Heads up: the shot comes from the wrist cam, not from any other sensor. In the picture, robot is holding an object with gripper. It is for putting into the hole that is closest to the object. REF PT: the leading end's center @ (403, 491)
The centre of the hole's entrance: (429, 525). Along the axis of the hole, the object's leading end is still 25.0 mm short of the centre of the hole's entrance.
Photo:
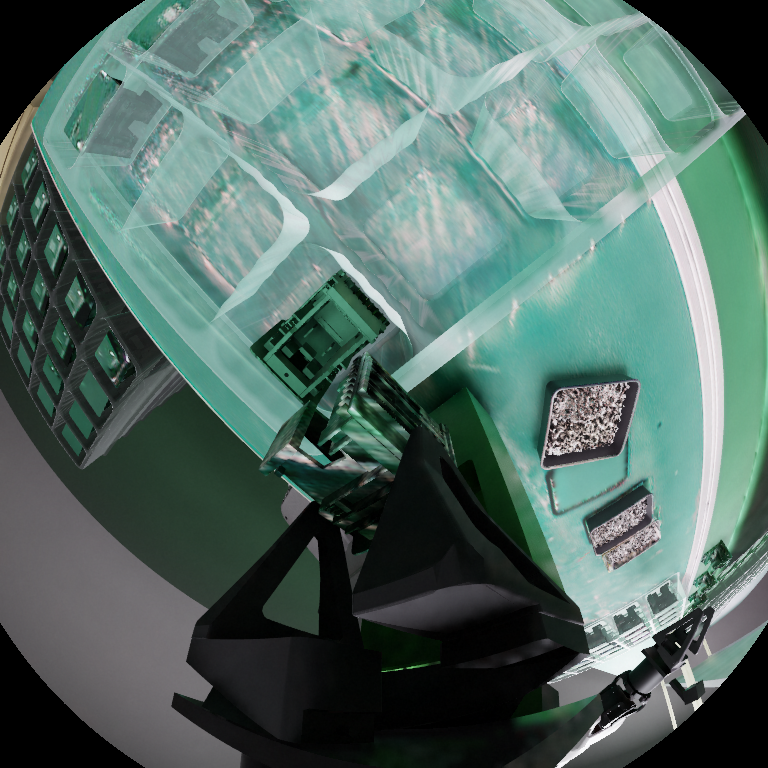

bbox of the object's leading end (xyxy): [352, 423, 466, 562]

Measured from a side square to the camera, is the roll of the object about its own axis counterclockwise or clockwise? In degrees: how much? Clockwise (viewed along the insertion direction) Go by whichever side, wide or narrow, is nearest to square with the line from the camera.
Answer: clockwise, 33 deg
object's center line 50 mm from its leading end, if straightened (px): (322, 421)
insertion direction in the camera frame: [0.68, 0.68, 0.27]
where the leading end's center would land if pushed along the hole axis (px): (435, 517)

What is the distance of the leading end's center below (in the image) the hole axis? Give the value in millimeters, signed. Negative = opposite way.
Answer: -5.1

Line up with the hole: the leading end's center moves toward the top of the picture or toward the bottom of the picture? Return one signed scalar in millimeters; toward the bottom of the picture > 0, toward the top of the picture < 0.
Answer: 5.1

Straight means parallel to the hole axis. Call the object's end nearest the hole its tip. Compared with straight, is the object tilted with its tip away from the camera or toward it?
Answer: It's tilted with its tip away from the camera.

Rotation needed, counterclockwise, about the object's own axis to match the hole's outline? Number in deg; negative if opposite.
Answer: 1
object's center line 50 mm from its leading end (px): (322, 423)
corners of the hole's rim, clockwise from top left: (385, 510), (472, 457), (496, 545), (380, 595)
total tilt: 2 deg
